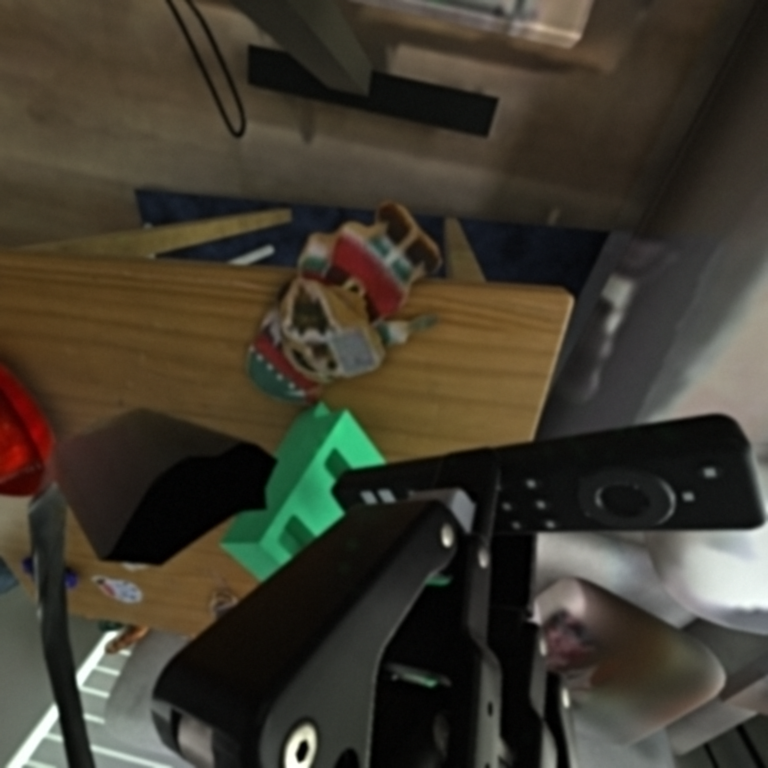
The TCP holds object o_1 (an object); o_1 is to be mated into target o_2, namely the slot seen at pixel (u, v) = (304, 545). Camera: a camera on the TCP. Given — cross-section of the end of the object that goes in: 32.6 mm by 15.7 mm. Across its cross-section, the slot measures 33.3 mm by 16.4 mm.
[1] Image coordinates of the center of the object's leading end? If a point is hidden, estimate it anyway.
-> [348, 502]
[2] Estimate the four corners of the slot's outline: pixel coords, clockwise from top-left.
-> [293, 512], [329, 550], [315, 579], [275, 540]
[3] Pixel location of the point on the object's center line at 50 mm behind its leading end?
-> [433, 495]
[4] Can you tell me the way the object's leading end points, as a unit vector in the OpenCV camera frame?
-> [-0.78, 0.25, 0.57]
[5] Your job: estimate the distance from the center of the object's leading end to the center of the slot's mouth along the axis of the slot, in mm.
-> 26.6 mm
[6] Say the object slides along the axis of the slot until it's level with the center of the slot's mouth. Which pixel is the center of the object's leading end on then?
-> [313, 505]
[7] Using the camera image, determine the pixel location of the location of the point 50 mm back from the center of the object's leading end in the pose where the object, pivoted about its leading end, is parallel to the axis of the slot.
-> [433, 494]
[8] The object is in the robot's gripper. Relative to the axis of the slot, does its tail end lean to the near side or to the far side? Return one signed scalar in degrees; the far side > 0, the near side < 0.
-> -1
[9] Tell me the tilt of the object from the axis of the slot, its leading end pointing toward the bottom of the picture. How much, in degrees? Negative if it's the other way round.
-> -1
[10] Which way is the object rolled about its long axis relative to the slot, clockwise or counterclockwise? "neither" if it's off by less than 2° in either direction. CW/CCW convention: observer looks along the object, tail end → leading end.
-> Clockwise
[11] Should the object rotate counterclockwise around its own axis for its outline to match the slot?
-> Yes
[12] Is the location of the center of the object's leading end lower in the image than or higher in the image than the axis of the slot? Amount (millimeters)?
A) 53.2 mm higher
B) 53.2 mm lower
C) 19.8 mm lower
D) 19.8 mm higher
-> D
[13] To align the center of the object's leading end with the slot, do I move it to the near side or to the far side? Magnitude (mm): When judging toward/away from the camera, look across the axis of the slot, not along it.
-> Near side, 5.8 mm
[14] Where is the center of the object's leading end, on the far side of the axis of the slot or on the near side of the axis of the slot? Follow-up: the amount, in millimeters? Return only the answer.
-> Far side, 5.8 mm
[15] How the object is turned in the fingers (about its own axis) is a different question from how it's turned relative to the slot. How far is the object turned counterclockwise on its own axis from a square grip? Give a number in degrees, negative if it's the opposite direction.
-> -6
